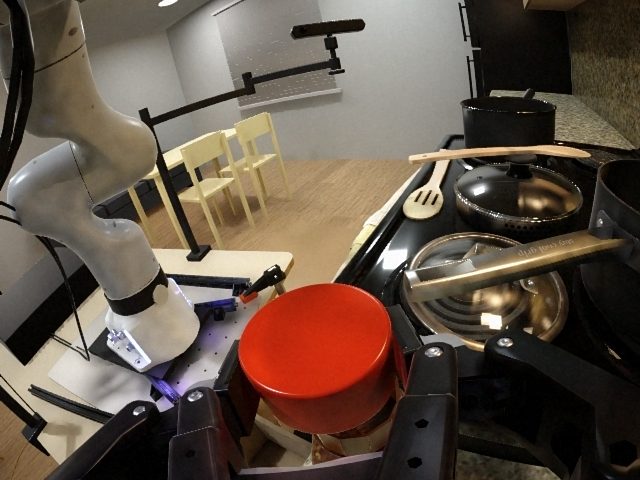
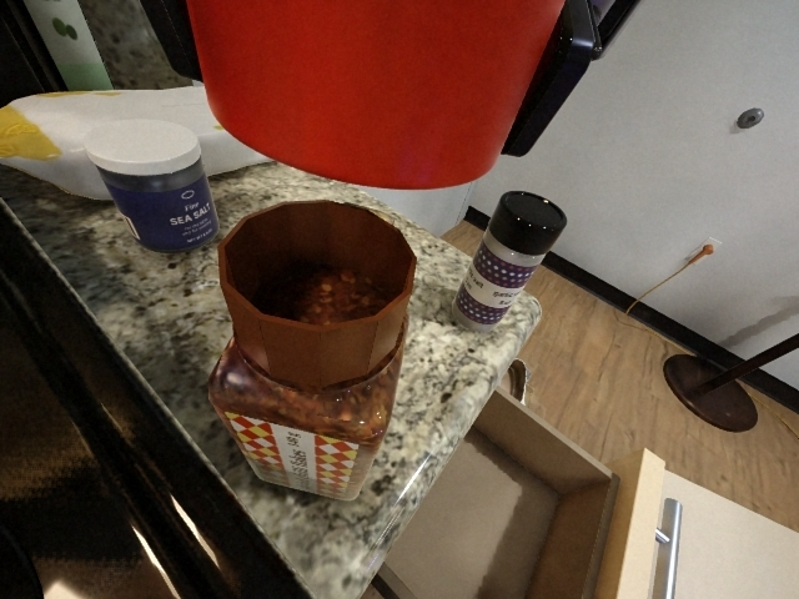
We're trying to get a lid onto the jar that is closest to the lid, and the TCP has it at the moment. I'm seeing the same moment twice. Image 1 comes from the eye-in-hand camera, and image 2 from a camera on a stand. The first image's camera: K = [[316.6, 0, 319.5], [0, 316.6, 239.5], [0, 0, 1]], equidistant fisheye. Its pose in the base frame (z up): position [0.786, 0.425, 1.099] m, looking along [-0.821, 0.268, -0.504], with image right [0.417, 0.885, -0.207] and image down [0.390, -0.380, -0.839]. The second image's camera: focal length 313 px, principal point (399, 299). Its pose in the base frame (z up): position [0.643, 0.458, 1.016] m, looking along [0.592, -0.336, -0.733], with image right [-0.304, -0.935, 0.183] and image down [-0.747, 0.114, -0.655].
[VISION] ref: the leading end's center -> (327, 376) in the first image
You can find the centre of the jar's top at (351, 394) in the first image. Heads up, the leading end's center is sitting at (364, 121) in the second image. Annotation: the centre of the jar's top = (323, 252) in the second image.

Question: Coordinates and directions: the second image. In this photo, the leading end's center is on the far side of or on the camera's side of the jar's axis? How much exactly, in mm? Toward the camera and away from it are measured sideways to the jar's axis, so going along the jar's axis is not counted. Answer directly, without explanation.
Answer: Far side, 6.3 mm
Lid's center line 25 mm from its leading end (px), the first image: (313, 338)
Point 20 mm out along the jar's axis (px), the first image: (344, 372)
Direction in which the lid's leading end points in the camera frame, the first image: [0.22, 0.83, 0.51]
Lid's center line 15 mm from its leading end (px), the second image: (374, 25)
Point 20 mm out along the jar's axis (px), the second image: (324, 179)
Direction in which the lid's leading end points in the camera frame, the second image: [-0.20, 0.66, 0.73]
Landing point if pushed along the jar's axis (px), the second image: (353, 239)
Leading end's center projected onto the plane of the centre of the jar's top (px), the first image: (339, 409)
